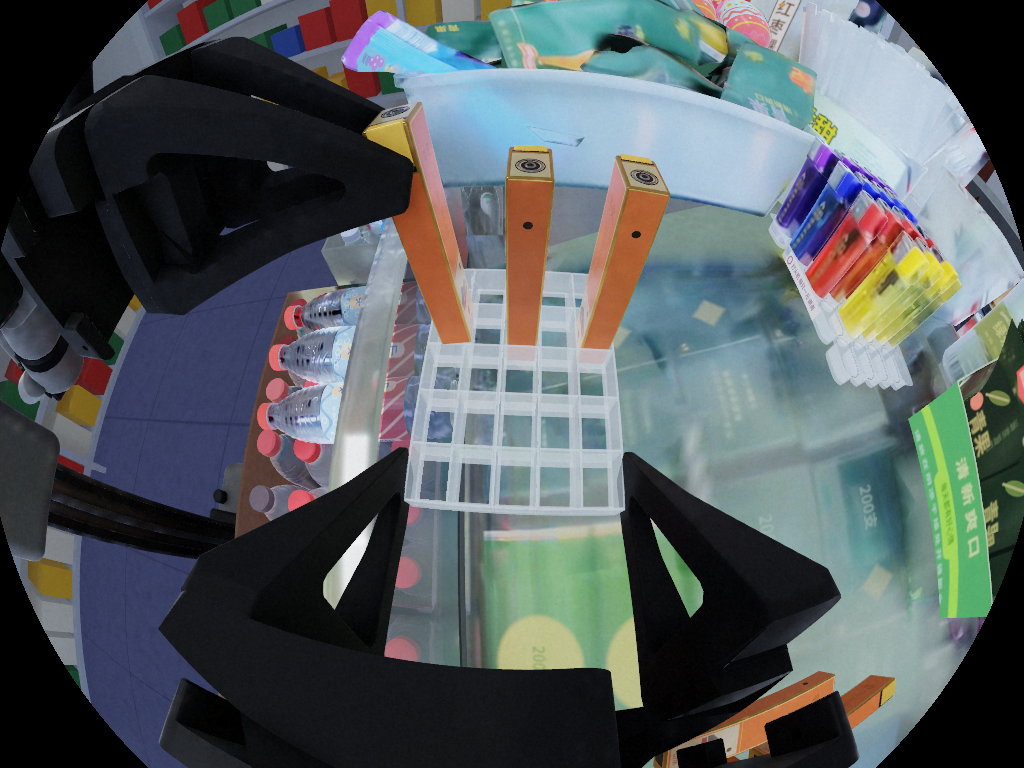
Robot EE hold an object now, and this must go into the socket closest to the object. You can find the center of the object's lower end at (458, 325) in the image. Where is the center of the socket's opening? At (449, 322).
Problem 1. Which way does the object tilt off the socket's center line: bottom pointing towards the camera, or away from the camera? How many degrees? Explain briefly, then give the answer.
If it were straight, the object would be seen about 37° from end-on
It's seen about 42° from end-on
Its rear end leans 42 - 37 = 5° away from the camera, so its bottom points towards the camera
Answer: 5° towards

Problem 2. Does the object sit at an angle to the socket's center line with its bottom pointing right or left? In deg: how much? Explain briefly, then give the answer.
Bottom at (458, 325)
50 mm back along its center line: (422, 215)
If it were straight, that would be at (438, 219)
The difference has a component of 14.2 px left
At about 3.63 px/mm, that's 14.2 / 3.63 = 3.9 mm
Its rear end leans asin(3.9 / 50) = 4° that way, so its bottom points right
Answer: 4° right

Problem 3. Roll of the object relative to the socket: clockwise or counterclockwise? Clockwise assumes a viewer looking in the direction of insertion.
counterclockwise

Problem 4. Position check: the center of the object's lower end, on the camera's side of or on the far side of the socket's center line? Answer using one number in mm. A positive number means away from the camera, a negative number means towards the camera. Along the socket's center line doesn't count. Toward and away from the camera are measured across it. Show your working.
Bottom at (458, 325), socket at (449, 322)
Gap along the axis ≈ 1.5 mm
Pushed straight in, it lands at (458, 327)
Its miss has a component of 7.4 px towards the camera
Scale that way ≈ 2.07 px/mm
Offset = 7.4 / 2.07 = 3.6 mm
Answer: -3.6

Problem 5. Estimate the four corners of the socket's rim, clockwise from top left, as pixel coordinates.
(436, 303), (468, 304), (463, 342), (429, 341)

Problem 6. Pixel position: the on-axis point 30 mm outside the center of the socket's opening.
(437, 267)

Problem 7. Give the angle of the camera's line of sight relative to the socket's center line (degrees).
38

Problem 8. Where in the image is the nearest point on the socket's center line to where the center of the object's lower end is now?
(449, 320)
